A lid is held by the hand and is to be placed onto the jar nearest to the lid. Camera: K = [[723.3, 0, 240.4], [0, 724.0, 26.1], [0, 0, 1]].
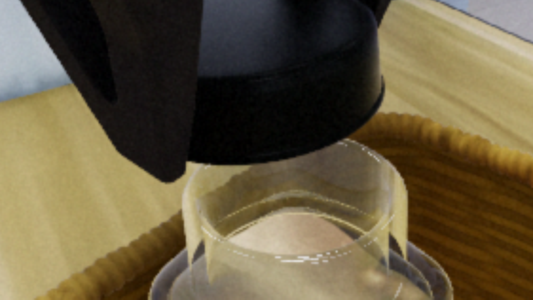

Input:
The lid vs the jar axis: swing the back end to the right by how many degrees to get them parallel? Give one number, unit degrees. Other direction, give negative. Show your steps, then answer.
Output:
Lower end at [258, 97]
10 mm back along its center line: [250, 45]
If it were straight, that would be at [254, 45]
The difference has a component of 3.7 px to the left
At about 5.91 px/mm, that's 3.7 / 5.91 = 0.6 mm
Its back end leans asin(0.6 / 10) = 3° that way, so its lower end points to the right
Answer: +3

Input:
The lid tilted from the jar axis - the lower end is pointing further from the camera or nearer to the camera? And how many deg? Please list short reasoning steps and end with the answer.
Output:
If it were straight, the lid would be seen about 62° from end-on
It's seen about 63° from end-on
Its back end leans 63 - 62 = 1° further from the camera, so its lower end points nearer to the camera
Answer: nearer, 1 deg

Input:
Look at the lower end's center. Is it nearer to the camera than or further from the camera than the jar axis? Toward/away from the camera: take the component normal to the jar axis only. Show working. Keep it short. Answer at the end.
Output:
Lower end at [258, 97], jar at [291, 186]
Gap along the axis ≈ 12.0 mm
Pushed straight on, it lands at [262, 155]
Its miss has a component of 32.2 px further from the camera
Scale that way ≈ 3.28 px/mm
Offset = 32.2 / 3.28 = 9.8 mm
Answer: further

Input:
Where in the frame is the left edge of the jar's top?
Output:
[180, 193]

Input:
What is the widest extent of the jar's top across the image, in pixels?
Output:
224 px

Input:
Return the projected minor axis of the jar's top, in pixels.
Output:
135 px

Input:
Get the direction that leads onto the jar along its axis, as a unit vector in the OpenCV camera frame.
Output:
[0.08, 0.92, 0.39]

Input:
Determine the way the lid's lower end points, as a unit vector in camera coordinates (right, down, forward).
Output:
[0.14, 0.92, 0.36]

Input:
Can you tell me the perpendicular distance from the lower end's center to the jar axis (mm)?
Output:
10.9 mm
